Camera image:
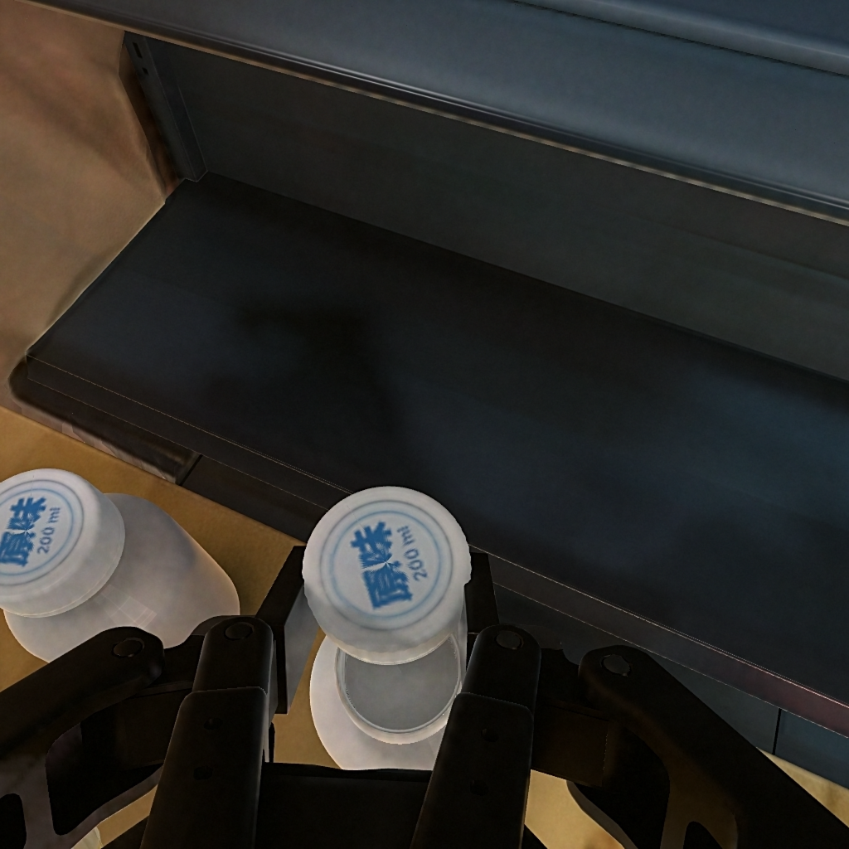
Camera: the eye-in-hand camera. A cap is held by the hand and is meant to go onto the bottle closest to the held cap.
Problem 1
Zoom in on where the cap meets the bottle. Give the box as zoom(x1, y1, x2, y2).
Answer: zoom(180, 360, 600, 780)
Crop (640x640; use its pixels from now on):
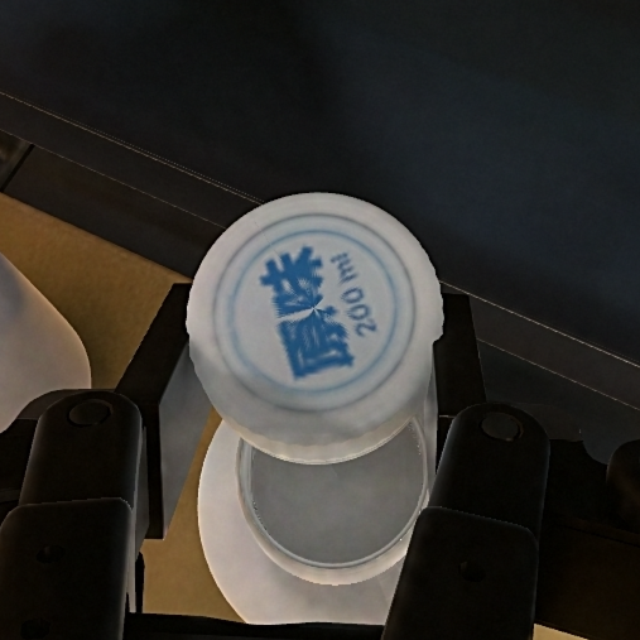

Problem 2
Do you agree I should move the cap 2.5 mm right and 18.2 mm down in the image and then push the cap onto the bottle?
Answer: Yes. It's already straight, so go ahead.
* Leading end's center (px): (320, 338)
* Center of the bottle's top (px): (334, 463)
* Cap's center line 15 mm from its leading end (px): (314, 311)
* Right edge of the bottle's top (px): (435, 463)
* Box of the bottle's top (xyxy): [234, 361, 434, 574]
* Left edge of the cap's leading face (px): (200, 338)
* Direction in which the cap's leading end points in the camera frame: [0.01, 0.49, 0.87]

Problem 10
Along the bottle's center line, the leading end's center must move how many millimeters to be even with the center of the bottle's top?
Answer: Unclear from nearly end-on: roughly 1 to 19 mm. A look from the side would settle it.
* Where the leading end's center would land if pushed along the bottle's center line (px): (322, 353)
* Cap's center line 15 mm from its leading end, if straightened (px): (315, 311)
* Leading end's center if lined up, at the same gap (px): (332, 453)
